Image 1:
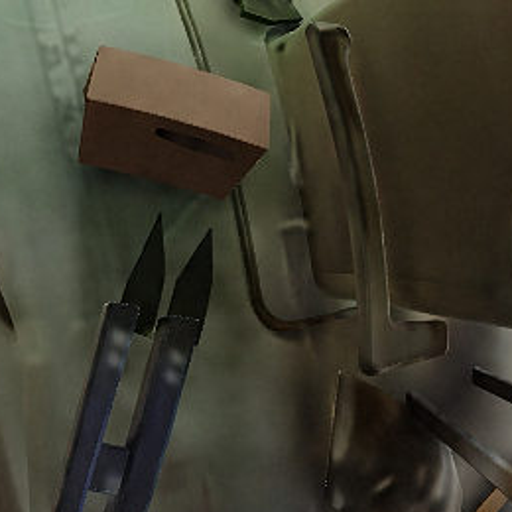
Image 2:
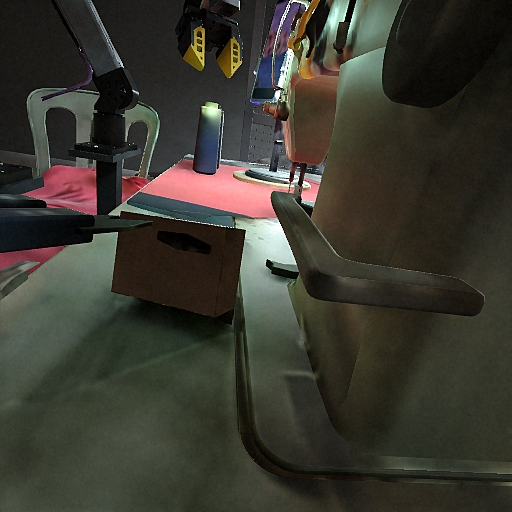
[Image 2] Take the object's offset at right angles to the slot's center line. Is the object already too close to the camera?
No
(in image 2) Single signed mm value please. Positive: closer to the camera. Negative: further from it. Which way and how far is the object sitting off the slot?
-1.4
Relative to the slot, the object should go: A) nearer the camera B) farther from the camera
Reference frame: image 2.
A
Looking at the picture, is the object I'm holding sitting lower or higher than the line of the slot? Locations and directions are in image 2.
higher
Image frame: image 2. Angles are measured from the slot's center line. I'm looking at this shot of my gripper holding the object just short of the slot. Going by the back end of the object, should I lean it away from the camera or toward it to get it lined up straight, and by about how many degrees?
Toward the camera, 3°
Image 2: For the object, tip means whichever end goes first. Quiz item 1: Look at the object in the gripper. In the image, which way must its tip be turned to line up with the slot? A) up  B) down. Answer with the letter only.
B
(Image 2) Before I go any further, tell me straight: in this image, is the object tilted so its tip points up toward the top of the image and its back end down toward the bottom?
Yes
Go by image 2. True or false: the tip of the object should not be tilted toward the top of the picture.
True
